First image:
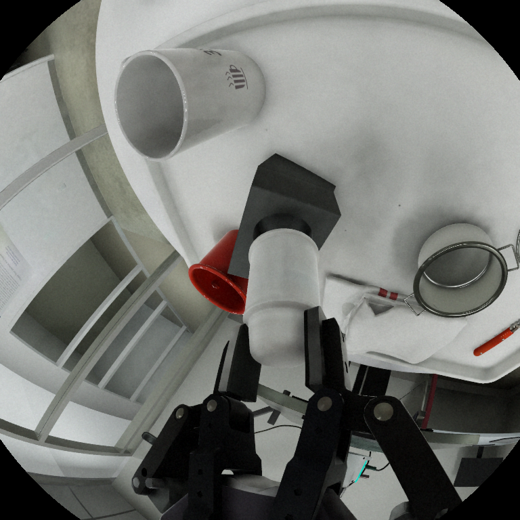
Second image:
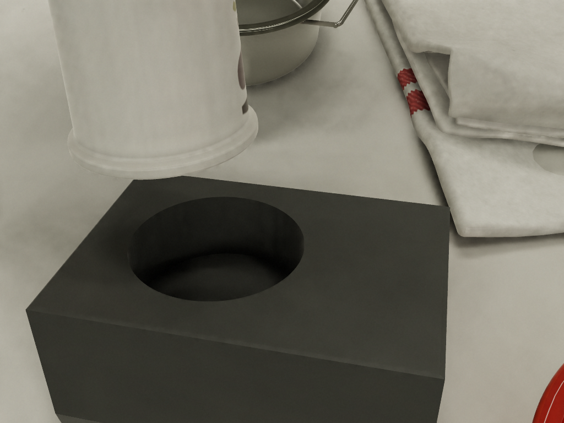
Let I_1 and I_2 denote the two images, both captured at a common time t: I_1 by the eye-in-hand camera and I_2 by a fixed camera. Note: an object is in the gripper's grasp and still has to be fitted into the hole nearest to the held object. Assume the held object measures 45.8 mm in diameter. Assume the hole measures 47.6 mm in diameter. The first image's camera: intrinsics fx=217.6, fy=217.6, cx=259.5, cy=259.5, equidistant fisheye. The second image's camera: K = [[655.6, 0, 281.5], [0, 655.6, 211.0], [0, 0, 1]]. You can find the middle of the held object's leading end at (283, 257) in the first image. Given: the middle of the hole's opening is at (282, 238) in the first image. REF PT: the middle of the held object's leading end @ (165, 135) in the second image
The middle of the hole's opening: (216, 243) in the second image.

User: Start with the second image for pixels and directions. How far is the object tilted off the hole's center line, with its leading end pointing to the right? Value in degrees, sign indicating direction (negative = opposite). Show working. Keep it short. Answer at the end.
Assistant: Leading end at (165, 135)
30 mm back along its center line: (145, 11)
If it were straight, that would be at (151, 12)
The difference has a component of 6.1 px to the left
At about 4.6 px/mm, that's 6.1 / 4.6 = 1.3 mm
Its back end leans asin(1.3 / 30) = 2° that way, so its leading end points to the right
=> 2

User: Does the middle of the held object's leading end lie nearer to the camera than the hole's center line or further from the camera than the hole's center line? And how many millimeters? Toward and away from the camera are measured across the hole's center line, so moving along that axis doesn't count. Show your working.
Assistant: The second image: leading end at (165, 135), hole at (216, 243)
The first image: leading end at (283, 257), hole at (282, 238)
Let g be the gap along the axis, d the offset away from the second image's camera, and s the offset to the right in the second image
s ≈ -10.6 mm
In the second image it looks 27.4 mm out along the axis: 0.81 g + 0.58 d + 0.02 s = 27.4
In the first image it looks 1.6 mm across the axis (right is positive): 1.0 d + 0.09 s = 1.6
Solving: g = 32.3 mm, d = 2.6 mm
=> further, 2.6 mm

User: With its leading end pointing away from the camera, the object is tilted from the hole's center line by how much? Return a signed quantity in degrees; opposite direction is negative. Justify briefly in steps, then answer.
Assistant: Leading end at (165, 135)
30 mm back along its center line: (145, 11)
If it were straight, that would be at (151, 12)
The difference has a component of 1.3 px further from the camera
At about 1.31 px/mm, that's 1.3 / 1.31 = 1.0 mm
Its back end leans asin(1.0 / 30) = 2° that way, so its leading end points nearer to the camera
=> -2

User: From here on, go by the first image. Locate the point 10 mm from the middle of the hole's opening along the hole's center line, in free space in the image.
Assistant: (282, 246)

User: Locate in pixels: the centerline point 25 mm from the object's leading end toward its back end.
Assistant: (283, 286)

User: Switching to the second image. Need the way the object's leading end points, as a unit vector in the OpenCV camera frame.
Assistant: [0.05, 0.85, 0.53]

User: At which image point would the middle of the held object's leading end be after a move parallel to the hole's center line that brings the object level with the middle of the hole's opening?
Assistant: (177, 241)

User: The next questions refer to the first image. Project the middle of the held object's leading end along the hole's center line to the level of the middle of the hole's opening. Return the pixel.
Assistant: (285, 227)
